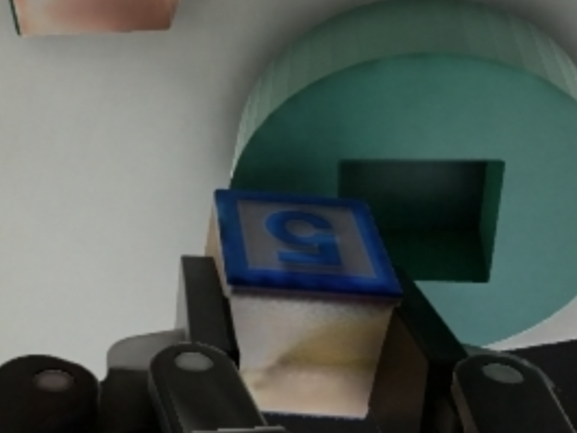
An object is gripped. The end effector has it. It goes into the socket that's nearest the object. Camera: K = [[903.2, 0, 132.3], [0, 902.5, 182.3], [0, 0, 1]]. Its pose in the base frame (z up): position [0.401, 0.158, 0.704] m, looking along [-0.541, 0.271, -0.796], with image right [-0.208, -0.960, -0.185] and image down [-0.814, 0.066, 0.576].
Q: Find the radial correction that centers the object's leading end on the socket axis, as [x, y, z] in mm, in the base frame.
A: [-2.0, -26.0, 0.0]

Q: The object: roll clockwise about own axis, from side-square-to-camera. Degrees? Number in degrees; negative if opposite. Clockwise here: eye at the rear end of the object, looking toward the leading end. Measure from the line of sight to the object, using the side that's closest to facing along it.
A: 20

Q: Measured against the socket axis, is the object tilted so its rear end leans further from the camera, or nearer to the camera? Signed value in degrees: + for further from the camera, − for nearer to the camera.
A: -3

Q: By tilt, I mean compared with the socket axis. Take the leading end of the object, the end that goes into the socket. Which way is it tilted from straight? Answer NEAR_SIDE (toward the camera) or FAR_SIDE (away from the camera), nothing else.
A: FAR_SIDE

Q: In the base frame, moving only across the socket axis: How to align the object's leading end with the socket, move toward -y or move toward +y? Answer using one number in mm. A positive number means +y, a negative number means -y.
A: -26

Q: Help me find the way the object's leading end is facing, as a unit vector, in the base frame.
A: [-0.04, 0.19, -0.98]

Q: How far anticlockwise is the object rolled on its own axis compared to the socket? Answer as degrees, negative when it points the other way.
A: -12

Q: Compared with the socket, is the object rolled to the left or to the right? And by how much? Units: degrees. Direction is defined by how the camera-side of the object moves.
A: Right, 12 degrees

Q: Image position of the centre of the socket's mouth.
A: (415, 223)

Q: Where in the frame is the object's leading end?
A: (277, 254)

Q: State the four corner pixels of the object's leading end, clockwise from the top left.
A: (214, 186), (366, 198), (335, 317), (195, 307)

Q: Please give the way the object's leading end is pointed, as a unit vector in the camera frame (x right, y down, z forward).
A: [0.01, -0.52, 0.86]

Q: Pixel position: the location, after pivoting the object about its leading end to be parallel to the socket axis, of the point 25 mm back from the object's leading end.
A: (269, 348)

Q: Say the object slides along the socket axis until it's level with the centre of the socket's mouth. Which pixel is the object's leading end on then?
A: (280, 222)

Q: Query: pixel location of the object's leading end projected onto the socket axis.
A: (419, 256)

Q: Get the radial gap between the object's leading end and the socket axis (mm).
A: 26 mm
